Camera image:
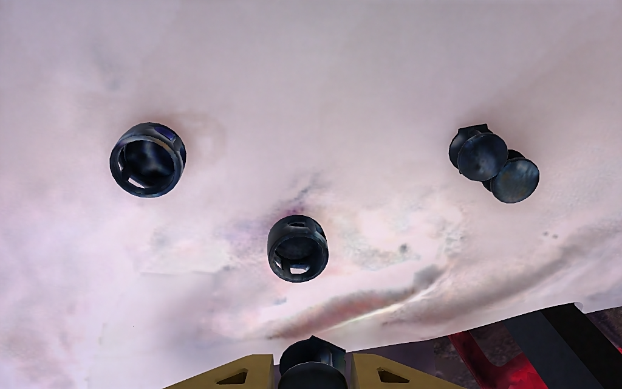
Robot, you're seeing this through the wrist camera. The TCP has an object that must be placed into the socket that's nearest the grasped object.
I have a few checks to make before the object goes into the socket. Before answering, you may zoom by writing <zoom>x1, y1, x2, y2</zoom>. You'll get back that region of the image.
<zoom>160, 159, 390, 389</zoom>
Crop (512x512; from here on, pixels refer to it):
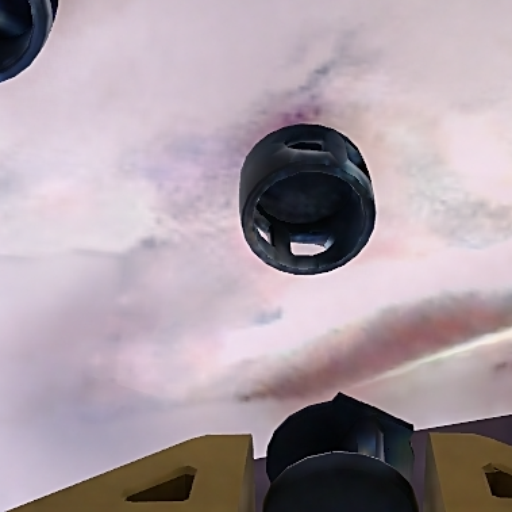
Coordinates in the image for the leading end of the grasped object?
[339, 456]
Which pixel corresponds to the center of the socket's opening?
[309, 221]
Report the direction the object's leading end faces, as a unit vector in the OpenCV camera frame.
[0.00, -0.41, 0.91]
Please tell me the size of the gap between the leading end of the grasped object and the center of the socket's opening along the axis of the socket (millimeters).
35.4
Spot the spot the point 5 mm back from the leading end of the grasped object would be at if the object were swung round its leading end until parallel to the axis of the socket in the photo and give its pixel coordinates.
[345, 501]
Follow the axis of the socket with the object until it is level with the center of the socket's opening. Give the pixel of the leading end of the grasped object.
[309, 233]
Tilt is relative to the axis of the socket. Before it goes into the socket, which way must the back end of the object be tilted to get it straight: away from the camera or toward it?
The back end must be tilted 2° away from the camera.
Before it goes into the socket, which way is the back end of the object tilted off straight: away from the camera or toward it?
The back end is tilted 2° toward the camera.
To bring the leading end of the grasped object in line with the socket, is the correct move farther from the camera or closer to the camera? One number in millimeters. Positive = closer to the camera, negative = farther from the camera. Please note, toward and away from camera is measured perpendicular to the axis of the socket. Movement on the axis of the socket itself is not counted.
1.7
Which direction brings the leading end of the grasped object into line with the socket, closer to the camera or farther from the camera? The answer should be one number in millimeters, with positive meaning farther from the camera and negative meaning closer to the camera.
-1.7
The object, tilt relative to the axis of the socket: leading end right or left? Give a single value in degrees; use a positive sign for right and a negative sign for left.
5
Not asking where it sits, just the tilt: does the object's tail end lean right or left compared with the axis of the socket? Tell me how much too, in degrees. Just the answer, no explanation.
5 deg left
